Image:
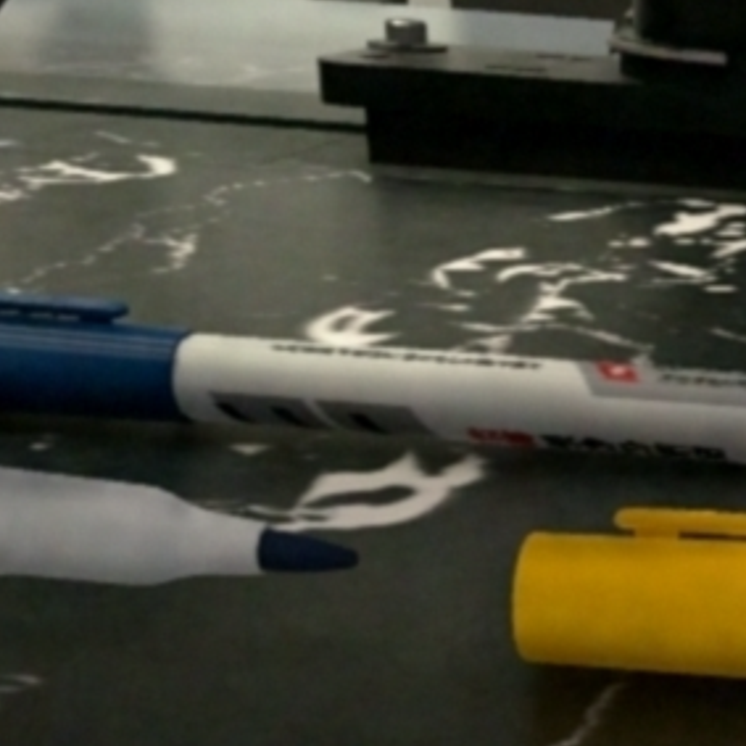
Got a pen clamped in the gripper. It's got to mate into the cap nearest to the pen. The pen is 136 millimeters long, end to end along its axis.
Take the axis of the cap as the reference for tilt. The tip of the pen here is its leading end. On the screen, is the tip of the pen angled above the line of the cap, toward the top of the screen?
No
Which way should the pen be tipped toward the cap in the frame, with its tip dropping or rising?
rising
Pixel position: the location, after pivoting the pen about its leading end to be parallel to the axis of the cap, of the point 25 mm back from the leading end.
(46, 541)
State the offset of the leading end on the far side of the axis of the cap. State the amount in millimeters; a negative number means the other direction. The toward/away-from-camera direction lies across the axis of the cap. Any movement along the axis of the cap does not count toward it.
-5.9
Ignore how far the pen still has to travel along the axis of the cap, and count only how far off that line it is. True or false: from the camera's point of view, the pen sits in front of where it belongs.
True
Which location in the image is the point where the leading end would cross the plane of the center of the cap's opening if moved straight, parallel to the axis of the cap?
(512, 568)
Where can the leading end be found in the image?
(359, 559)
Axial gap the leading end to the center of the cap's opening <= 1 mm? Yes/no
no
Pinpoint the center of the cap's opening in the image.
(530, 597)
